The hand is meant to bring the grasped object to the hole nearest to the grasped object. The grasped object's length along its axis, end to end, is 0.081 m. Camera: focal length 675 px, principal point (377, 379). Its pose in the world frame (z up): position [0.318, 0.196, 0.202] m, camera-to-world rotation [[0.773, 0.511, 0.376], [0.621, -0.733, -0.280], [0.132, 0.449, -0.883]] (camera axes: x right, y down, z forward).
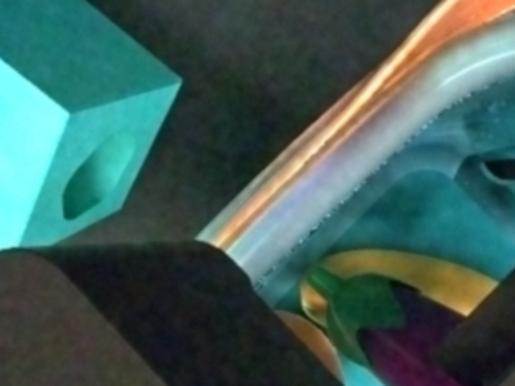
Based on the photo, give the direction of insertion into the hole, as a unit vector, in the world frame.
[-0.97, 0.00, -0.26]

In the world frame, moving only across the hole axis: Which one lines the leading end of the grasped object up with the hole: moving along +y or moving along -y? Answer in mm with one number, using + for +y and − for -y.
-15

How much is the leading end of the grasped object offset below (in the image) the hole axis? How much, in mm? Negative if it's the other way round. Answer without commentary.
-15

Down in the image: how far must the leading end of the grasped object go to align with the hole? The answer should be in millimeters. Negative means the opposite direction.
15

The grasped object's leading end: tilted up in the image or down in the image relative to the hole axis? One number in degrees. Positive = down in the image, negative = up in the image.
3

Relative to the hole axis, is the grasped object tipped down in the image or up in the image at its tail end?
up

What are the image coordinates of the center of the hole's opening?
(99, 175)

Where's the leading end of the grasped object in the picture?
(310, 272)

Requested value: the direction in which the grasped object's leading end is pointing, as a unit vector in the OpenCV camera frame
[-0.81, -0.57, -0.12]

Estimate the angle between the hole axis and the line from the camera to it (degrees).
71 deg

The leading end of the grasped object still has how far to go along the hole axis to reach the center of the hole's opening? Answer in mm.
61 mm

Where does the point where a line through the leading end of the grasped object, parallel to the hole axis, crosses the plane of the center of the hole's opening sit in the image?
(130, 129)

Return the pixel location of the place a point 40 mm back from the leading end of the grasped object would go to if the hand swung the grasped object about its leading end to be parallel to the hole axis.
(420, 360)

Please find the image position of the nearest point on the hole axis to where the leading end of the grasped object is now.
(278, 314)
